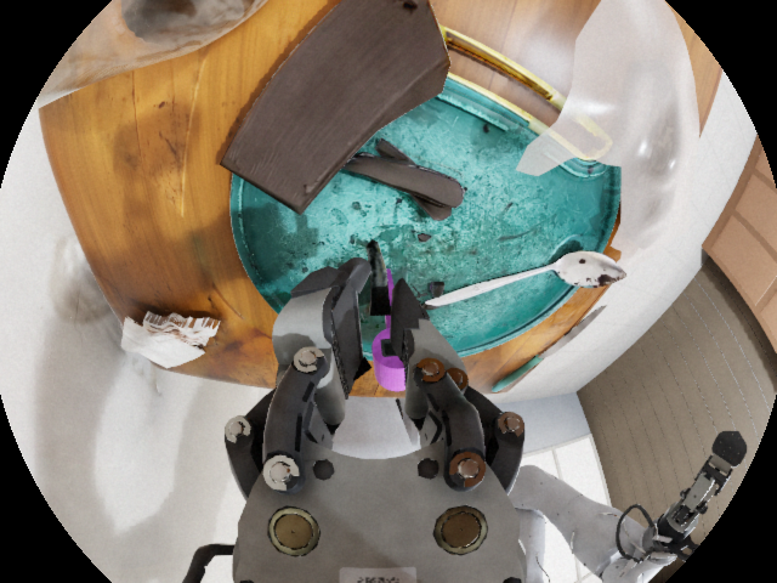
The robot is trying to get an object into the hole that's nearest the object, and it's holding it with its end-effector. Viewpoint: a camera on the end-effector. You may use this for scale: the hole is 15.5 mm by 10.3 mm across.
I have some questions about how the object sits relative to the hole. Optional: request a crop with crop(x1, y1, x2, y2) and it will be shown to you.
crop(270, 210, 450, 390)
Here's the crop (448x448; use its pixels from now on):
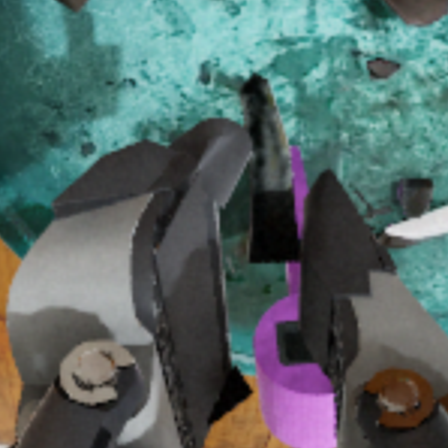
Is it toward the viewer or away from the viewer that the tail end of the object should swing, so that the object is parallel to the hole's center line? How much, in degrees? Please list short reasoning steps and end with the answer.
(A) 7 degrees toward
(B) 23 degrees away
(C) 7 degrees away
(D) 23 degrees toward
If it were straight, the object would be seen about 40° from end-on
It's seen about 47° from end-on
Its tail end leans 47 - 40 = 7° away from the viewer, so its leading end points toward the viewer
Answer: A
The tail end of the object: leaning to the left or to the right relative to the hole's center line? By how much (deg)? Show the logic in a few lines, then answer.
Leading end at [274, 257]
30 mm back along its center line: [262, 127]
If it were straight, that would be at [267, 140]
The difference has a component of 5.4 px to the left
At about 5.95 px/mm, that's 5.4 / 5.95 = 0.9 mm
Its tail end leans asin(0.9 / 30) = 2° that way, so its leading end points to the right
Answer: left, 2 degrees
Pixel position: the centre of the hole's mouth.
[316, 340]
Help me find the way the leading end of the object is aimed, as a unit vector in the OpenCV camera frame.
[0.05, 0.78, 0.62]
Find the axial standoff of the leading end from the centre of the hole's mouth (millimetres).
33.1 mm
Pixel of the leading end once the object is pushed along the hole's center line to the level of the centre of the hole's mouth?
[279, 348]
